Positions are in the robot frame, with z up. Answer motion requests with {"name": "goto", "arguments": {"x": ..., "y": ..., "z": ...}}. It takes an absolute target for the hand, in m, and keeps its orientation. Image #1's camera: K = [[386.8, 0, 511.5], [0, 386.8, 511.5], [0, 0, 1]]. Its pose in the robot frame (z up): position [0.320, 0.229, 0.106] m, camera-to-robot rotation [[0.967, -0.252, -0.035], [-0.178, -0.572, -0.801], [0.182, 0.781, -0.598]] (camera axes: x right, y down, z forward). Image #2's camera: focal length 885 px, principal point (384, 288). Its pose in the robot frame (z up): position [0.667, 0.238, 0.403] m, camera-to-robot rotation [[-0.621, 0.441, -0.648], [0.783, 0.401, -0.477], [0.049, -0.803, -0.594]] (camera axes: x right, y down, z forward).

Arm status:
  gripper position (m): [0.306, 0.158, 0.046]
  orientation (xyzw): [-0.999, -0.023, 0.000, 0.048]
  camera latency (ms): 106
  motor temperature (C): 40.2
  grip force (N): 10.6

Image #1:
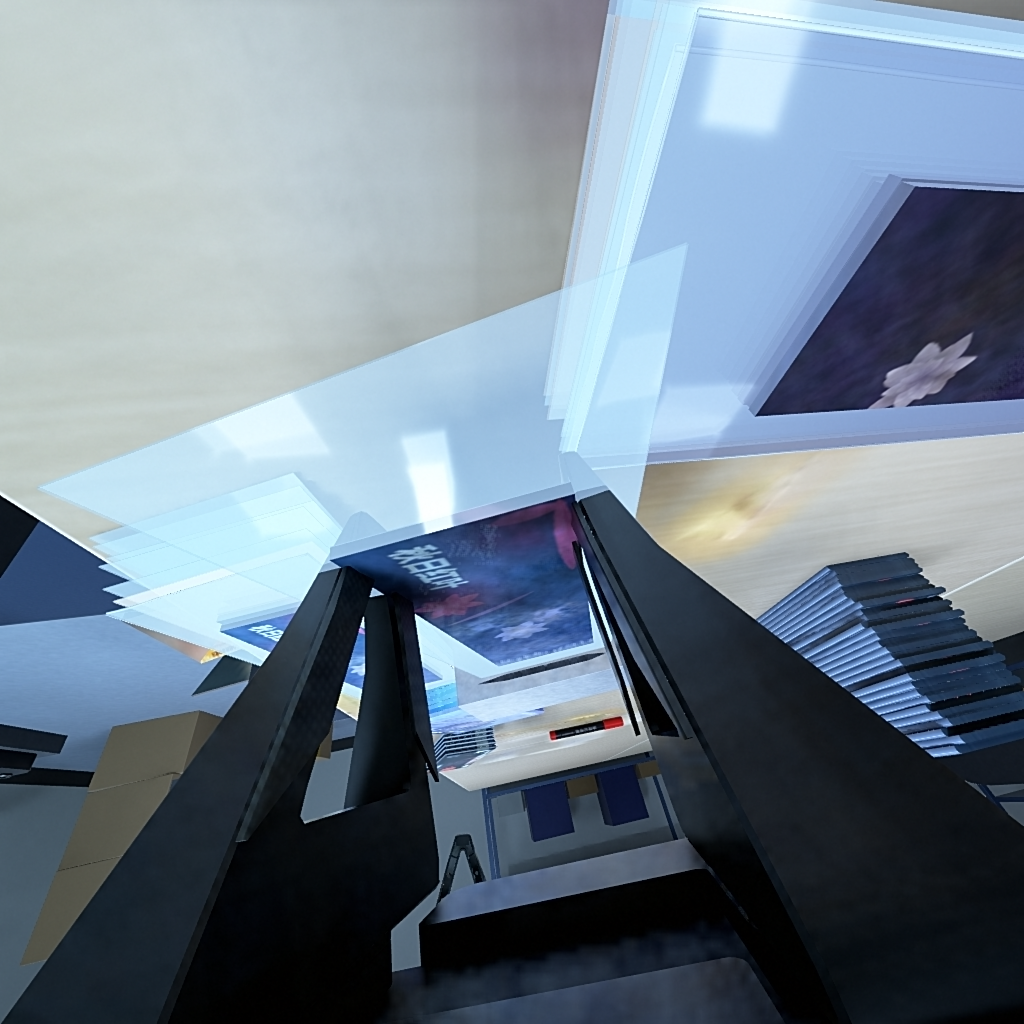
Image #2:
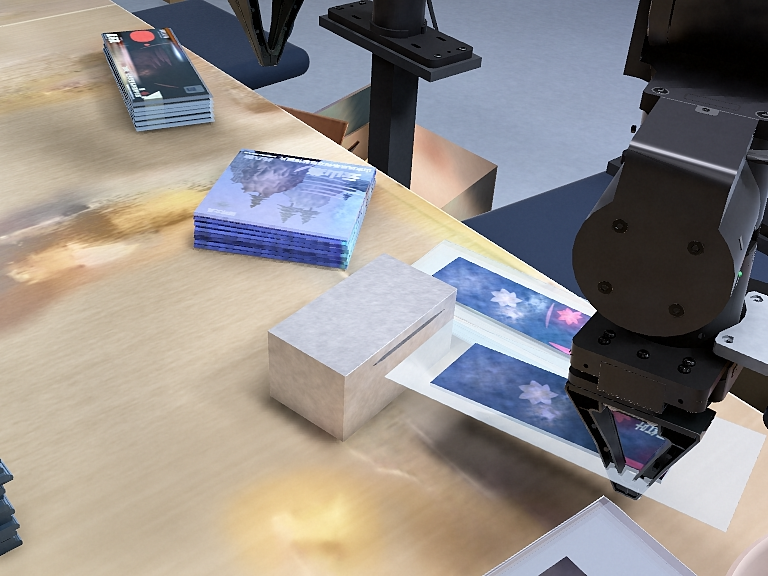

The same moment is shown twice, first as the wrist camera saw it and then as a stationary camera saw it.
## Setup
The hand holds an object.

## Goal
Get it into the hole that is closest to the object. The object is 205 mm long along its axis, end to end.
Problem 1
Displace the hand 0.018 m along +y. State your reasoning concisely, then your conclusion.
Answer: Now at [0.306, 0.158, 0.046]
Move by [0.000, 0.018, 0.000]
x: 0.306 + 0.000 = 0.306
y: 0.158 + 0.018 = 0.176
z: 0.046 + 0.000 = 0.046
So: {"name": "goto", "arguments": {"x": 0.306, "y": 0.176, "z": 0.046}}
